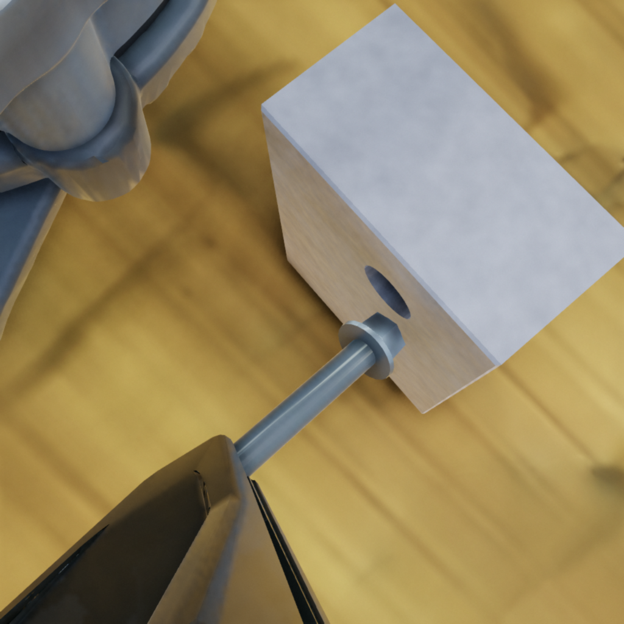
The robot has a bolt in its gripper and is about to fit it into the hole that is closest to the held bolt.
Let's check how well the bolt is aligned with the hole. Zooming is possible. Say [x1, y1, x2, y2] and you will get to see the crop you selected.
[200, 220, 520, 540]
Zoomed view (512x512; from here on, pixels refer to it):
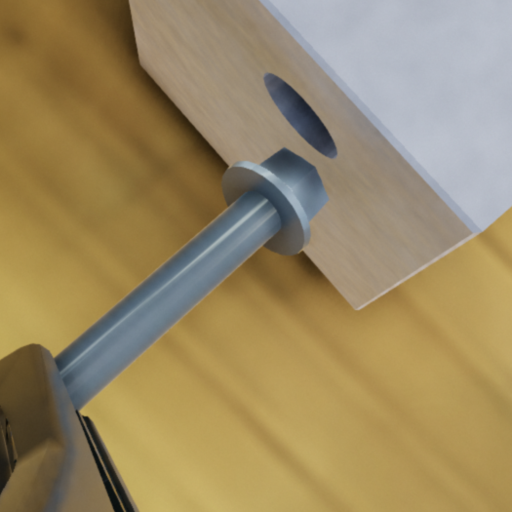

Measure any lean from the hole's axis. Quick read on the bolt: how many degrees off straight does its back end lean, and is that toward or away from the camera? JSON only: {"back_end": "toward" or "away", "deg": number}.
{"back_end": "toward", "deg": 20}

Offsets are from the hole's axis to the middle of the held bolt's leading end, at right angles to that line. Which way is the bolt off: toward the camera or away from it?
Toward the camera, 8.8 mm.

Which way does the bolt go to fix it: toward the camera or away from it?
Away from the camera, 8.8 mm.

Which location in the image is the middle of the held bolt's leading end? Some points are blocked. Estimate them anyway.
(302, 176)

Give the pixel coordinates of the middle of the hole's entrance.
(299, 116)

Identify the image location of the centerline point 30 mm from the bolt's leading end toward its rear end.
(75, 376)

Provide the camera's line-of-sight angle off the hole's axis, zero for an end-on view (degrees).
76°

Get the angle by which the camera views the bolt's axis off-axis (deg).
58°

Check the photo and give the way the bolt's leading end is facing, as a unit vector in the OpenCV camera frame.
[0.69, -0.55, 0.47]

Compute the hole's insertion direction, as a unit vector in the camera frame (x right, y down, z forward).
[0.77, -0.63, 0.14]

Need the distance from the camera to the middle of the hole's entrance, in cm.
11.6 cm

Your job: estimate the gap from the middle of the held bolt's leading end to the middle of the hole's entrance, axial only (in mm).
5.9 mm

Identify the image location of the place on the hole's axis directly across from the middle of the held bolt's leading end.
(258, 150)

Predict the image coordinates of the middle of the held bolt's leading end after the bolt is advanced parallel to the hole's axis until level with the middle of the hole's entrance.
(347, 138)
